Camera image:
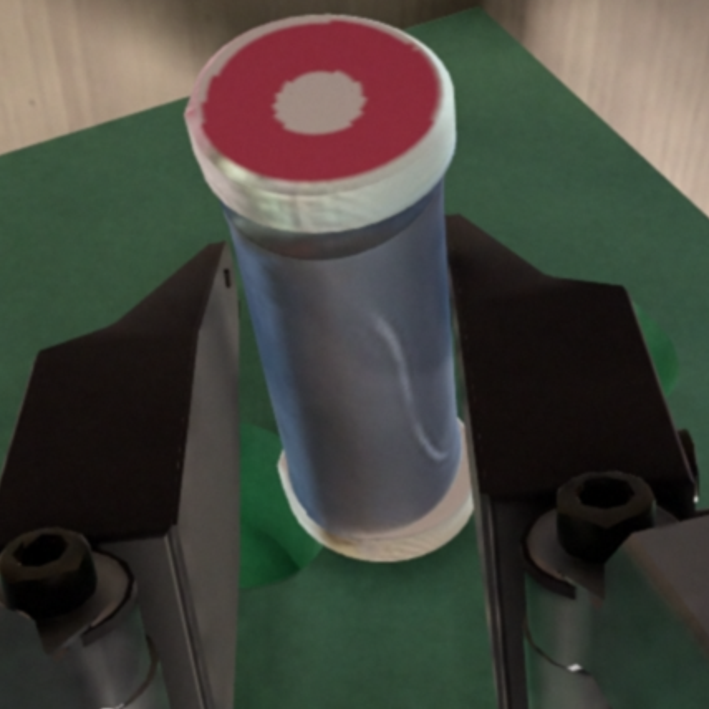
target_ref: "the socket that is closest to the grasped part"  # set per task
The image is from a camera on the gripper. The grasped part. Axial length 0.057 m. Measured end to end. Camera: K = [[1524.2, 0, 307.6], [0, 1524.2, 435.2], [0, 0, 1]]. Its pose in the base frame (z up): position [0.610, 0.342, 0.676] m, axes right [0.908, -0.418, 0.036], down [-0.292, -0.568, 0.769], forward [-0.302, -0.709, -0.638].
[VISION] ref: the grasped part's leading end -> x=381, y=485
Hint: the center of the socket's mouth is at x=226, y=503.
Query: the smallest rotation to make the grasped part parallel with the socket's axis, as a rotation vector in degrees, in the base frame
[-4, 2, -11]

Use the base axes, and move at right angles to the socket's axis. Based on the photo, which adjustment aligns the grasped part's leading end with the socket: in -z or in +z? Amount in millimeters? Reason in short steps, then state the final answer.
Move right ≈ -16.5 mm, along [0.86, -0.49, 0.14]
Move away from the camera ≈ 2.3 mm, along [0.12, -0.07, -0.99]
z: -16.5 × 0.14 + 2.3 × -0.99 = -4.6 mm
=> 4.6 mm -z

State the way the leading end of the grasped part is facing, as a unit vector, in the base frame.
[-0.32, -0.94, -0.08]

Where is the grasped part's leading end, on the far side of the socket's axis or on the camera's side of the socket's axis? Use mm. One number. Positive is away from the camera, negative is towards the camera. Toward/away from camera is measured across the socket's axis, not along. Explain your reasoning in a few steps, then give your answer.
Leading end at x=381, y=485, socket at x=226, y=503
Gap along the axis ≈ 9.8 mm
Pushed straight in, it lands at x=370, y=538
Its miss has a component of 16.3 px towards the camera
Scale that way ≈ 7.15 px/mm
Offset = 16.3 / 7.15 = 2.3 mm
=> -2.3

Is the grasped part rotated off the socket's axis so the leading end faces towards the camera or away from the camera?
Away

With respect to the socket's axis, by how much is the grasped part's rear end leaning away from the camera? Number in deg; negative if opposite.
-6

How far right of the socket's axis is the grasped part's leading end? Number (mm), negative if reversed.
+16.5

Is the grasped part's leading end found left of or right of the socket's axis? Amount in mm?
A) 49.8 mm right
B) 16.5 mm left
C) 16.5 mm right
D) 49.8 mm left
C

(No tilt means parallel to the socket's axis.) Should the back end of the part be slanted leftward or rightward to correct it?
It should be slanted rightward.

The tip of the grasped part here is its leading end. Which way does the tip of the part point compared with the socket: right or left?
Right

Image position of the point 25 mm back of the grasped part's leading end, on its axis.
x=365, y=340

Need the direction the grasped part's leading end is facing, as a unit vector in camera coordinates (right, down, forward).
[0.10, 0.57, 0.82]

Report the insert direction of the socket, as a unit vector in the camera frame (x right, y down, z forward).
[-0.08, 0.64, 0.77]

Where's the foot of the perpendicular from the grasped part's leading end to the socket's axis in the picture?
x=230, y=448

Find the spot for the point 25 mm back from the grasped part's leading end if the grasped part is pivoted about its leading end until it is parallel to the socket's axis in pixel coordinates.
x=413, y=321
